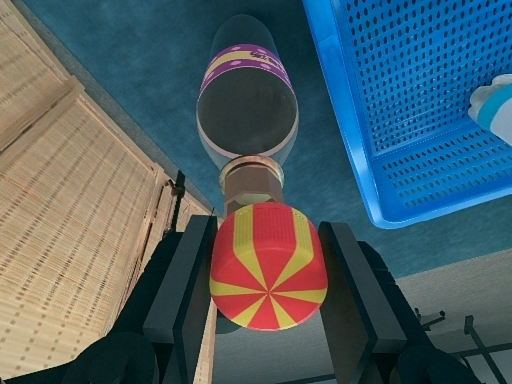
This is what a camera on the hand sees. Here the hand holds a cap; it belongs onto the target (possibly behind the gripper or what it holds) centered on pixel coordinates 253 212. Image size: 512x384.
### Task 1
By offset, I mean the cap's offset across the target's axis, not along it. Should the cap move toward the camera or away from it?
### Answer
away
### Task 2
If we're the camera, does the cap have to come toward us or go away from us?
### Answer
away from us
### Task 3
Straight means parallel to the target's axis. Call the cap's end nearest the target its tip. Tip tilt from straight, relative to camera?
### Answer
20° away from the camera.
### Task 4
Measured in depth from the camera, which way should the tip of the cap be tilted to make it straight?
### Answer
Toward the camera
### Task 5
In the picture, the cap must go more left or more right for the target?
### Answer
More left
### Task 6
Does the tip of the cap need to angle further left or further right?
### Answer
Further left
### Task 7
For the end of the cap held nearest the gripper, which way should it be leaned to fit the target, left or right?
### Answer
right
